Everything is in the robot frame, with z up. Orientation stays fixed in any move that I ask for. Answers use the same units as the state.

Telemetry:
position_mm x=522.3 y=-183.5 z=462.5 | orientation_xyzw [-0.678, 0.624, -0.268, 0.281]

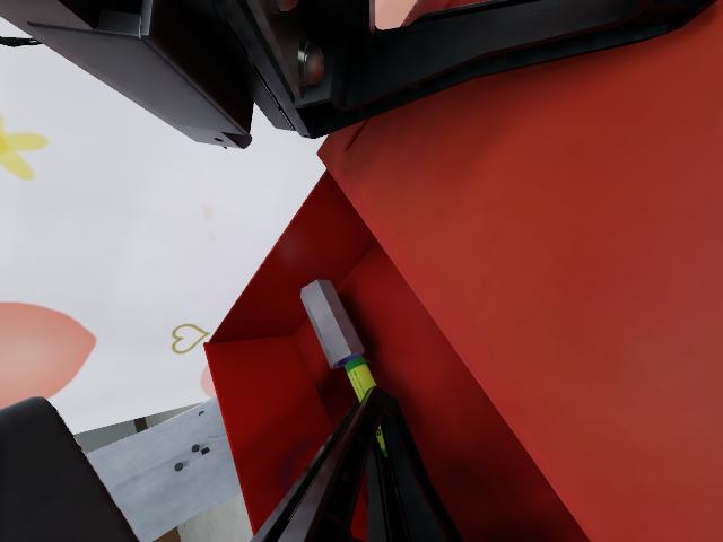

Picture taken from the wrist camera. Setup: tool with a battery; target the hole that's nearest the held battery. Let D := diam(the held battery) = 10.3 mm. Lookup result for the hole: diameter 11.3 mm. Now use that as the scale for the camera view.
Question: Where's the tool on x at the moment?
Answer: 522.3
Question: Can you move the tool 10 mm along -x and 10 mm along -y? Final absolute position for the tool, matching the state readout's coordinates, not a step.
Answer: x=512.3 y=-193.5 z=462.5
